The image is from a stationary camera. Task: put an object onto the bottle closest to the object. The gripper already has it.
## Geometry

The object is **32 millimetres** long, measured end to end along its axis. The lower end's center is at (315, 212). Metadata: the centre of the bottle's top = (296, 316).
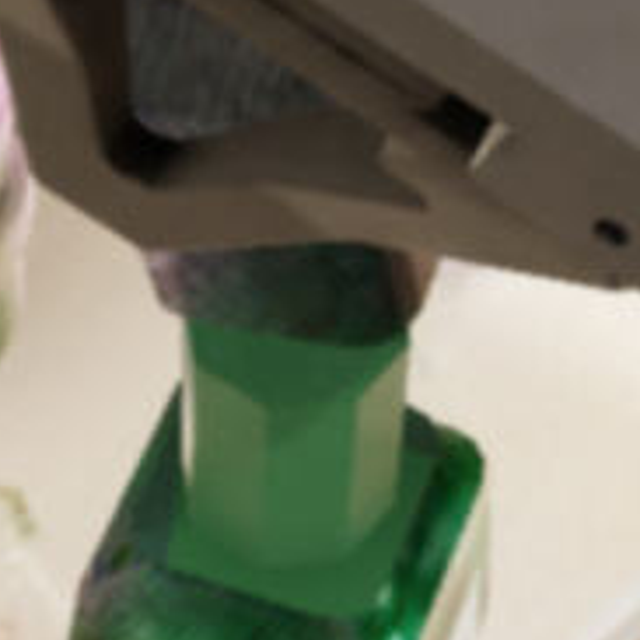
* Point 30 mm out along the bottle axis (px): (307, 120)
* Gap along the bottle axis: 9 mm
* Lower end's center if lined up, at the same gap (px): (299, 258)
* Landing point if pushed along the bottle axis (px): (312, 270)
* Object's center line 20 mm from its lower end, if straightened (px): (323, 78)
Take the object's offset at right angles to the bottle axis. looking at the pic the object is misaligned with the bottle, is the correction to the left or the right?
to the left
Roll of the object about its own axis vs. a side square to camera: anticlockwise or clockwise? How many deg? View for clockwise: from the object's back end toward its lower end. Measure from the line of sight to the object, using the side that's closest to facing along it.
Clockwise, 32.7 degrees
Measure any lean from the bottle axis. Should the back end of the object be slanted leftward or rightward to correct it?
It should be slanted rightward.
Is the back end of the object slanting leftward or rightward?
It slants leftward.
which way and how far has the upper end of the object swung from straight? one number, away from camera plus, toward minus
-2.4°
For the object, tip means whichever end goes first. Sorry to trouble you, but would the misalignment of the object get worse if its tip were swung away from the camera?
Yes
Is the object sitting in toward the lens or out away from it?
out
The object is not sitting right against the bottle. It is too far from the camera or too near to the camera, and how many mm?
Too far from the camera, by 6 mm.
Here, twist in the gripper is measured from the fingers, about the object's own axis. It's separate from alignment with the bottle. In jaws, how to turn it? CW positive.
+4.7°
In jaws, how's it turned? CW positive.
-4.7°
